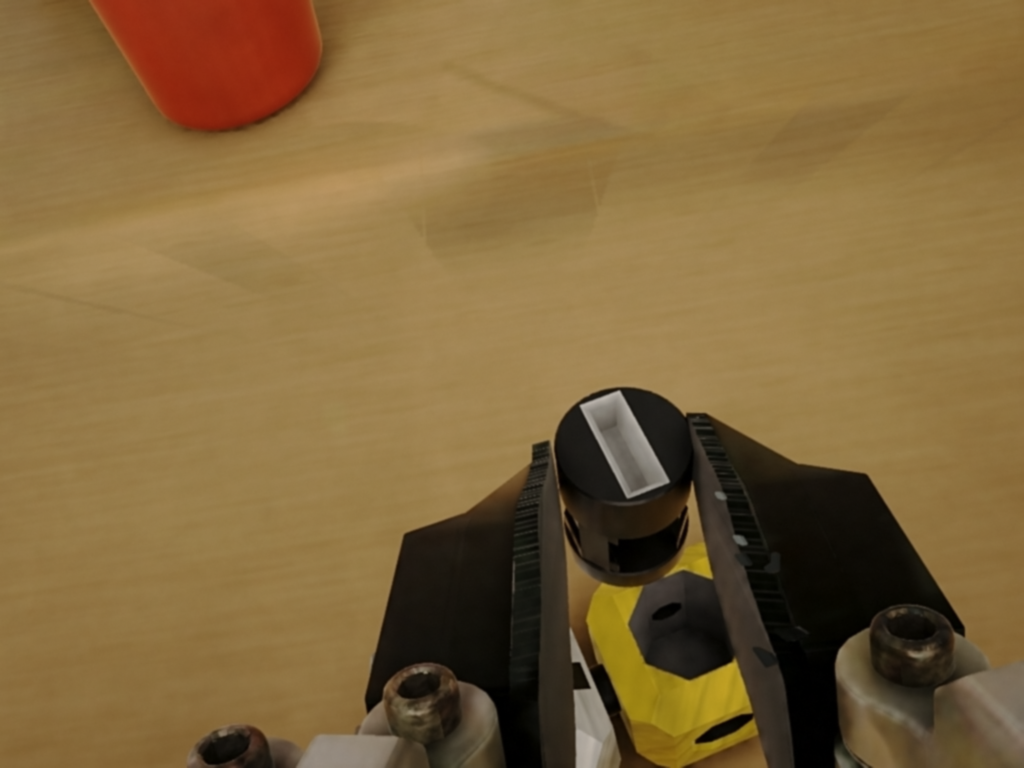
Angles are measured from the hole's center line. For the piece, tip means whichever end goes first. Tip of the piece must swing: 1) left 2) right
2
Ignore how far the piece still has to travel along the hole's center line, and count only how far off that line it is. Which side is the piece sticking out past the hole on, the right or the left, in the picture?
left
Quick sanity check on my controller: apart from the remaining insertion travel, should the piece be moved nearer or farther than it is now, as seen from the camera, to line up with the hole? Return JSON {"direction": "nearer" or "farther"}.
{"direction": "nearer"}
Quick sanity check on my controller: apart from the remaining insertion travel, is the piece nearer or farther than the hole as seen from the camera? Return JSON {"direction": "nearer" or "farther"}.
{"direction": "farther"}
